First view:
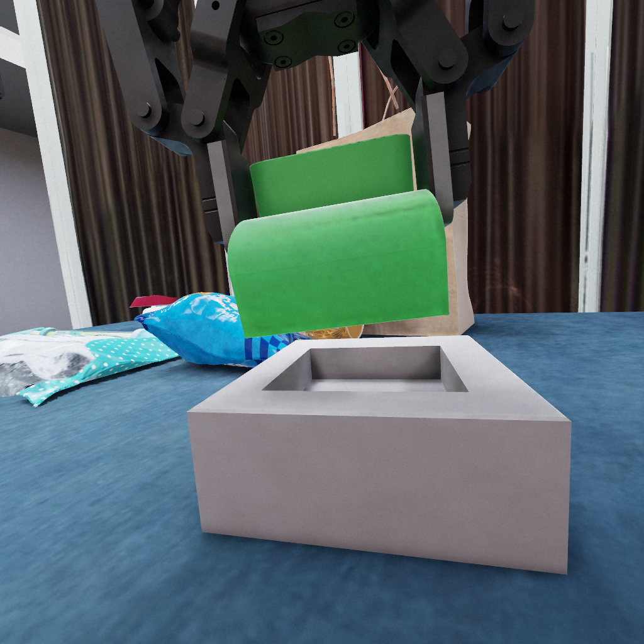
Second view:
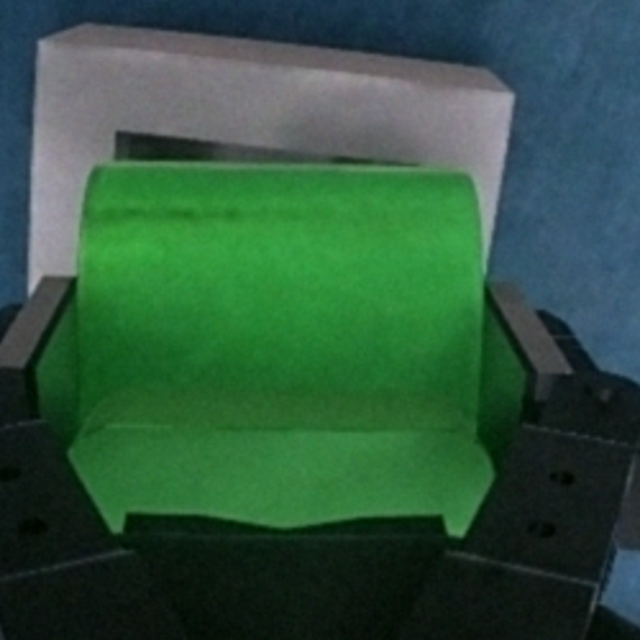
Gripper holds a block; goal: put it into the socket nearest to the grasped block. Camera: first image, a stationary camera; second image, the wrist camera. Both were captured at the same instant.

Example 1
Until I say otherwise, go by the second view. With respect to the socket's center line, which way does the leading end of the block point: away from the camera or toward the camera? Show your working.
Leading end at (277, 329)
50 mm back along its center line: (280, 407)
If it were straight, that would be at (255, 467)
The difference has a component of 60.2 px toward the camera
At about 6.15 px/mm, that's 60.2 / 6.15 = 9.8 mm
Its rear end leans asin(9.8 / 50) = 11° that way, so its leading end points away from the camera
=> Away
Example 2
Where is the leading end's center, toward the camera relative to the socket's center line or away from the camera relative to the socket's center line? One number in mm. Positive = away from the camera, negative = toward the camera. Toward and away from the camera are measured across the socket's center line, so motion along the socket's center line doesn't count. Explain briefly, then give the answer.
The second view: leading end at (277, 329), socket at (254, 294)
The first view: leading end at (346, 301), socket at (366, 364)
Let g be the gap along the axis, d the offset away from the second view's camera, and s the offset to the right in the second view
s ≈ 5.9 mm
In the second view it looks 5.5 mm out along the axis: 0.37 g + 0.93 d - 0.04 s = 5.5
In the first view it looks 24.7 mm out along the axis: 0.97 g + 0.25 d + 0.05 s = 24.7
Solving: g = 26.3 mm, d = -4.3 mm
=> -4.3
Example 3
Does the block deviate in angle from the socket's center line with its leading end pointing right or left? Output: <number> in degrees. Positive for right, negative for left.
-2
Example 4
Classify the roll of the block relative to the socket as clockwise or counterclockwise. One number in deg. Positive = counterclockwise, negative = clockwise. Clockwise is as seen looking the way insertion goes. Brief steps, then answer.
Across its leading end, its midline runs from (112, 325) to (441, 330)
Matched to the socket, that would run from (113, 310) to (439, 344)
So it's rolled about 5° counterclockwise
=> 5
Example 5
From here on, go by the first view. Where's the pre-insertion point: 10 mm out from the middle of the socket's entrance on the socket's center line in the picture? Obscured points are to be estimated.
(365, 340)
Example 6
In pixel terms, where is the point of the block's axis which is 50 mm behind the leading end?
(326, 162)
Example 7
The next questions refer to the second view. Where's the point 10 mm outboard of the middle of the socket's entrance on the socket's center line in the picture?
(250, 311)
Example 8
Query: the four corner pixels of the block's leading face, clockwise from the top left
(112, 160), (447, 166), (432, 482), (116, 478)
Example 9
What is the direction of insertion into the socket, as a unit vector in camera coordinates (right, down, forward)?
[0.05, -0.27, 0.96]
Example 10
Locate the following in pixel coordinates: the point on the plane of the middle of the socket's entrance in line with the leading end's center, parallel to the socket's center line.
(284, 280)
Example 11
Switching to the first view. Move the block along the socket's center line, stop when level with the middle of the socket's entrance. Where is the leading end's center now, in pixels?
(350, 366)
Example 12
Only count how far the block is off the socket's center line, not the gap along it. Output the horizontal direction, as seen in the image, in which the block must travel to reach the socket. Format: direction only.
right
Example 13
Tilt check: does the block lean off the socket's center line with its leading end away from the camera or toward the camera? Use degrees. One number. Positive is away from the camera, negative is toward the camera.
11
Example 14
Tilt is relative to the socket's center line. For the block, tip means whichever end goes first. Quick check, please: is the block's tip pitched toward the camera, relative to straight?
No
